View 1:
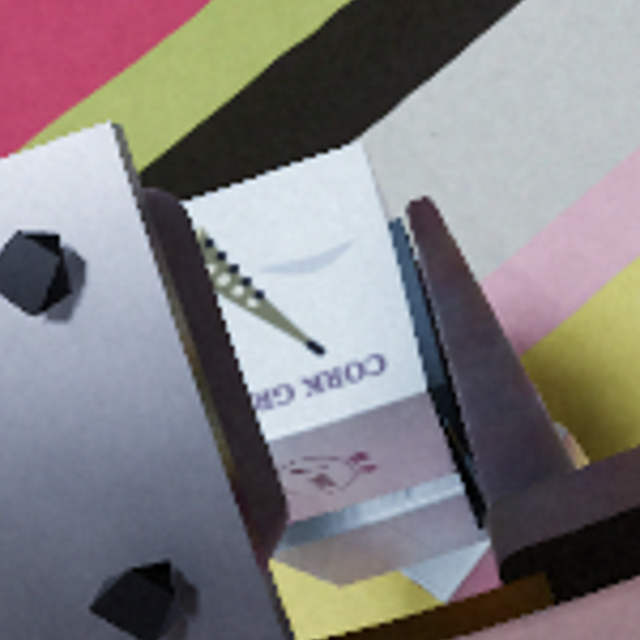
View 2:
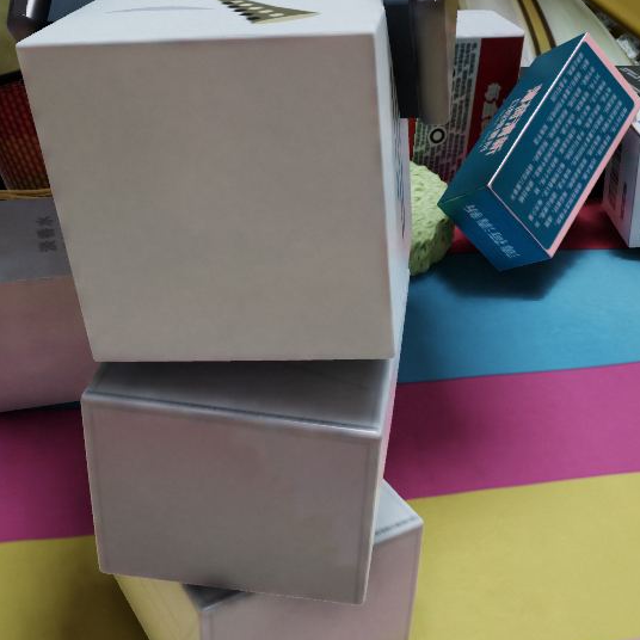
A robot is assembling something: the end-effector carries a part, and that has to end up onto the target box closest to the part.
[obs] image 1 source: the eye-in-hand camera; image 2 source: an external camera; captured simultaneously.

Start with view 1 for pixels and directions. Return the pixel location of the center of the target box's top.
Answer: (343, 401)

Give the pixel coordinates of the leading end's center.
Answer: (330, 395)

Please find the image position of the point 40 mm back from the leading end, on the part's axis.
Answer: (257, 297)

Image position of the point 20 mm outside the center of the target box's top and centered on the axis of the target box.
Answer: (295, 360)

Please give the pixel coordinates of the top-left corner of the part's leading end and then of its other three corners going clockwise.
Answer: (200, 328), (412, 259), (477, 466), (239, 537)

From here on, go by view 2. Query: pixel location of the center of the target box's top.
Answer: (265, 322)

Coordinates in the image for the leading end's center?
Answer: (270, 290)

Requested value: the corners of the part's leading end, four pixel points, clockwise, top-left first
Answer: (174, 237), (413, 232), (396, 361), (91, 364)

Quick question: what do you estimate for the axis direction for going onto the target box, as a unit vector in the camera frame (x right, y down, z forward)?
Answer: [-0.09, 0.83, 0.55]

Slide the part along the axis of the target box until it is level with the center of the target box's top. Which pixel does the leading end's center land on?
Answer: (269, 320)

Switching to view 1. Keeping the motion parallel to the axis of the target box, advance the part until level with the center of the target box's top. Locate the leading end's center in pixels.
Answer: (342, 405)

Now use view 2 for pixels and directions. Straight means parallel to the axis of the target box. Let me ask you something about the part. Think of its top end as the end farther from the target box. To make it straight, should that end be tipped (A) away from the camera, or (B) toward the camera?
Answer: B

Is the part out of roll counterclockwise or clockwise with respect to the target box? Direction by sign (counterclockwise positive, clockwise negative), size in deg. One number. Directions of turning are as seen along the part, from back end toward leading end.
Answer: 1

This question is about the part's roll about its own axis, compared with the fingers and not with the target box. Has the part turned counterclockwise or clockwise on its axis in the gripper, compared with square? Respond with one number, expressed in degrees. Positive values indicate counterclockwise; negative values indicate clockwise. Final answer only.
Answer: 0

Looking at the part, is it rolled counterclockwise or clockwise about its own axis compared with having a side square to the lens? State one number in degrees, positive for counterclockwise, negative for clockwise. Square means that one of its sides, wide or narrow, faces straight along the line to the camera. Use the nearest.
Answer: -14

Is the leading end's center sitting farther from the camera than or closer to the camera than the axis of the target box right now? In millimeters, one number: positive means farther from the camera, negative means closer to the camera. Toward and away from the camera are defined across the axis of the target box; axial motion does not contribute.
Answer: 0

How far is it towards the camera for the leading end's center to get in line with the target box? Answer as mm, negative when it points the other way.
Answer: 0

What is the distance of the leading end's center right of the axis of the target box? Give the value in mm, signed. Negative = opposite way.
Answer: 1

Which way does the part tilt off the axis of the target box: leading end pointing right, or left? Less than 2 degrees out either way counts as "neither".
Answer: Right

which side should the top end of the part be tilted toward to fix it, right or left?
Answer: right
